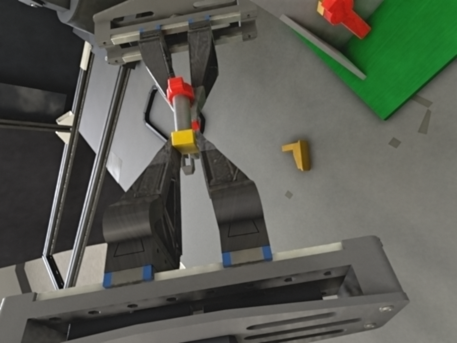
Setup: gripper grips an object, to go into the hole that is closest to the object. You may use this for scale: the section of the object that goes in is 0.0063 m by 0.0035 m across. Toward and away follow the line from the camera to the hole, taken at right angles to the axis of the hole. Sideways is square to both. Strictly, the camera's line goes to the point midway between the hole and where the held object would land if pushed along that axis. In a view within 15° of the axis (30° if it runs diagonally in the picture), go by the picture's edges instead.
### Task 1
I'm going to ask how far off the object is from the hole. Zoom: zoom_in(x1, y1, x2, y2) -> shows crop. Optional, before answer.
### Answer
zoom_in(140, 110, 240, 210)
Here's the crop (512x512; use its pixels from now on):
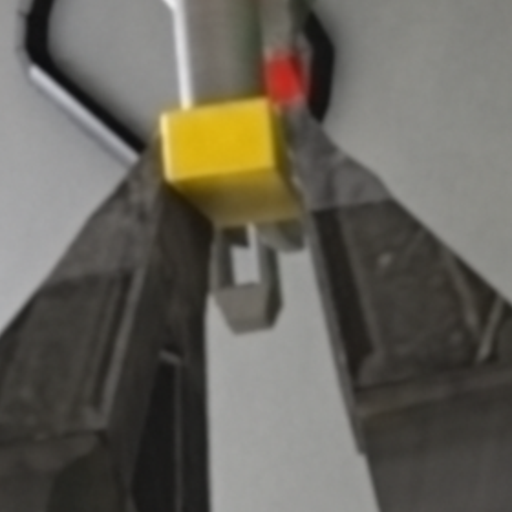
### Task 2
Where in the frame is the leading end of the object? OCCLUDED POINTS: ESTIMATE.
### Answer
(293, 239)
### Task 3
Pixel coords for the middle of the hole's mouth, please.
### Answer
(235, 250)
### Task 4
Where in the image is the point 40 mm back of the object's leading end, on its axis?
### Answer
(233, 158)
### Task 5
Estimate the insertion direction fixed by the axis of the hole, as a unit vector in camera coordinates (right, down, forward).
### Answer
[0.10, 0.36, 0.93]
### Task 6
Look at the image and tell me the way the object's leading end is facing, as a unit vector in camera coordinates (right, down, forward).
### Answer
[0.07, 0.18, 0.98]
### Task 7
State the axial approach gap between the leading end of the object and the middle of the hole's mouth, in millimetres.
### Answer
3 mm
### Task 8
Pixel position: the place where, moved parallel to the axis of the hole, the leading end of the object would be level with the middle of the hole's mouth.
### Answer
(298, 248)
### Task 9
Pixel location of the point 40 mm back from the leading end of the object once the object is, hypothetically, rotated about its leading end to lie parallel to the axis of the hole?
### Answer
(224, 97)
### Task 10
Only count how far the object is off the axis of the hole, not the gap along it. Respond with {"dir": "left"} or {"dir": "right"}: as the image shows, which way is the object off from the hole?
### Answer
{"dir": "right"}
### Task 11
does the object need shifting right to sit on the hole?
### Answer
no
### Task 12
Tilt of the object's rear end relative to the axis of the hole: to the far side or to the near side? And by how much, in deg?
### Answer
near side, 11°
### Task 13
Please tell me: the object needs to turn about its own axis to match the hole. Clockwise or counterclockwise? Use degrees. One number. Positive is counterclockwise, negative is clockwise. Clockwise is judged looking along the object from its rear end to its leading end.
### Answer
2
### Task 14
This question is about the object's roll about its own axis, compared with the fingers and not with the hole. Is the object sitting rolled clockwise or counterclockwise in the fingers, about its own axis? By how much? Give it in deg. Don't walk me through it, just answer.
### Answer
clockwise, 3°
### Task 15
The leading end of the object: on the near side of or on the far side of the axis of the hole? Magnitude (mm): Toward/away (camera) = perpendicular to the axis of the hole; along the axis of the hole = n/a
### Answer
near side, 4 mm
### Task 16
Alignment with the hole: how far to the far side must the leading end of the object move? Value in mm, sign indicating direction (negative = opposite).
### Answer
4
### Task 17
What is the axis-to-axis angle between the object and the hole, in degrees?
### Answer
11°
